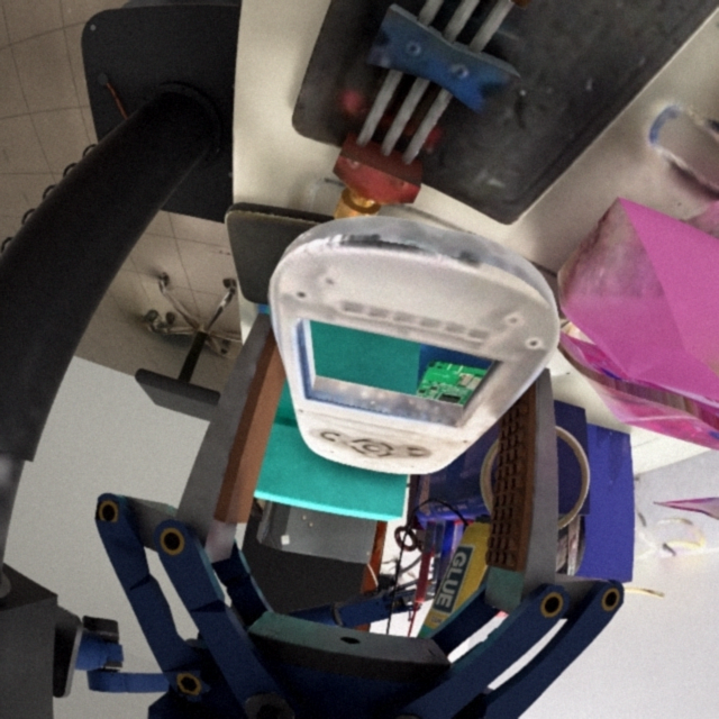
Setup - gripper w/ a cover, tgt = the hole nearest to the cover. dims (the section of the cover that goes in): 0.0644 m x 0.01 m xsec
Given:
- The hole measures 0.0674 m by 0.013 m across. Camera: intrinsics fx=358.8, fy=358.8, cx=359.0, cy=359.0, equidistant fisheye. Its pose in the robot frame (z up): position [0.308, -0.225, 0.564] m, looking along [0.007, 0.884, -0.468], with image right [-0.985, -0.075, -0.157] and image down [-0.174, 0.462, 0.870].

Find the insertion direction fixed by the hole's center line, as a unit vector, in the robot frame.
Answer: [0.00, 1.00, 0.00]
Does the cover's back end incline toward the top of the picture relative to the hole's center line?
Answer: yes
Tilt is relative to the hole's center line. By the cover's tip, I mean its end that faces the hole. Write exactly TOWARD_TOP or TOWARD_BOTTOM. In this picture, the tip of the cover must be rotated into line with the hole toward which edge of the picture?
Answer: TOWARD_TOP
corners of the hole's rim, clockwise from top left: [260, 396], [386, 419], [383, 442], [254, 419]
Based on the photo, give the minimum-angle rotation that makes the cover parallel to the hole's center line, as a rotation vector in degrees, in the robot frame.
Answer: [-6, 0, -1]
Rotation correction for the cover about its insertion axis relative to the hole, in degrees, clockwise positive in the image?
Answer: -2
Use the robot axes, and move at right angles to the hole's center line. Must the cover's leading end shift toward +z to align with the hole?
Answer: no
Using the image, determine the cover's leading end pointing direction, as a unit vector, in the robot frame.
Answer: [-0.02, 1.00, 0.10]
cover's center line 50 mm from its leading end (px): [386, 421]
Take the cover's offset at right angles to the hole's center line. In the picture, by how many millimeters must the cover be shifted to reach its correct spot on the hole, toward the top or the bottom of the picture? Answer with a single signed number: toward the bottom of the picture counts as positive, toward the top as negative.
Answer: -22 mm
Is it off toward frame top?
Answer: No
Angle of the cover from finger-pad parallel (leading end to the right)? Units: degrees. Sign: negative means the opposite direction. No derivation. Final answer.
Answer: 0
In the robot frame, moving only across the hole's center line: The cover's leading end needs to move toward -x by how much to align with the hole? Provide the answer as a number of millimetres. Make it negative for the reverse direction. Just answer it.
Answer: -29
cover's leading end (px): [372, 461]
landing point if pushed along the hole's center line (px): [371, 463]
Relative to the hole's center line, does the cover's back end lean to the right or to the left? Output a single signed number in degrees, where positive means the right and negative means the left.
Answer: 0
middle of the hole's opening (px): [320, 419]
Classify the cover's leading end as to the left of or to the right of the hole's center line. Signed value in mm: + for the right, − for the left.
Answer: 26
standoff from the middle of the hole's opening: 4 mm
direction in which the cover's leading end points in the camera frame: [-0.07, 0.55, 0.83]
